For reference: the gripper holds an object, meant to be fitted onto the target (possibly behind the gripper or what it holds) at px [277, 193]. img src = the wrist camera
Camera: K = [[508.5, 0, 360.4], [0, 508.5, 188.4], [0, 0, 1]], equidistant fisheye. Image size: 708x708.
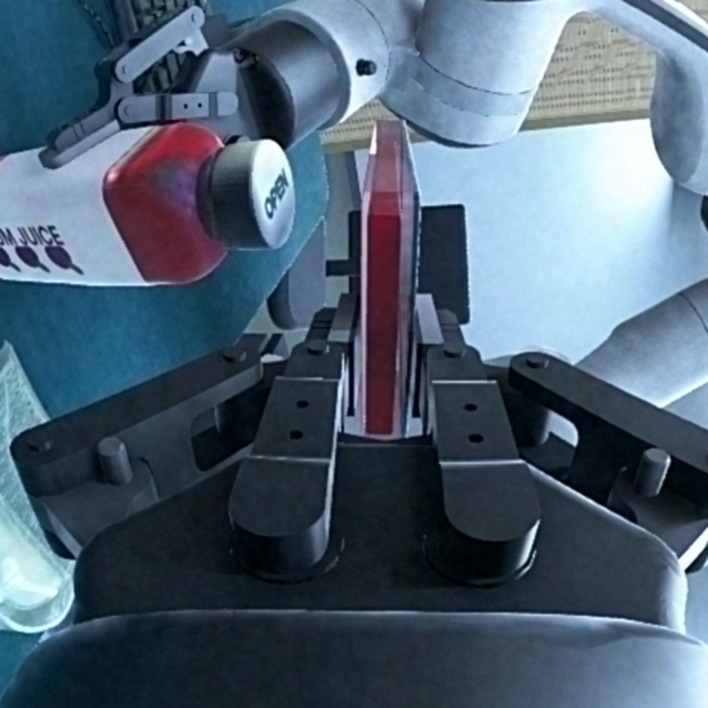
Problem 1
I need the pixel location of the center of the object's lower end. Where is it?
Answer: (370, 256)
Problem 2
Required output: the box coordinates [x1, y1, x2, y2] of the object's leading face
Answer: [360, 119, 375, 463]
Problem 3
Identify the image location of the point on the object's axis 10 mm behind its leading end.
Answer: (396, 256)
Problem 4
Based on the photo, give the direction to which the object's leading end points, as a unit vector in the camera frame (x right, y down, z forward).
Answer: [-1.00, -0.02, 0.05]
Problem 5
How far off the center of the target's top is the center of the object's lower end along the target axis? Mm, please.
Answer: 34.9 mm
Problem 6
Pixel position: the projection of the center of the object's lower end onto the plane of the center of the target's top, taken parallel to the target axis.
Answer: (284, 259)
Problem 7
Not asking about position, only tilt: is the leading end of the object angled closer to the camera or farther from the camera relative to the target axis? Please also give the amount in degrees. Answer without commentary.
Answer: Closer, 10°
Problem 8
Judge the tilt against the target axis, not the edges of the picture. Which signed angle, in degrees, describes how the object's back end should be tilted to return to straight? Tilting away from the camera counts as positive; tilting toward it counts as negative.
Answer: -10°
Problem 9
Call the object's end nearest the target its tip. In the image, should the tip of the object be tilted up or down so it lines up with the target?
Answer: down
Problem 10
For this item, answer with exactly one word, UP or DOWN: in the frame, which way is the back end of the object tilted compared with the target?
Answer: DOWN
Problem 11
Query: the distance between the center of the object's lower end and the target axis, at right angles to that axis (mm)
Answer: 26.1 mm
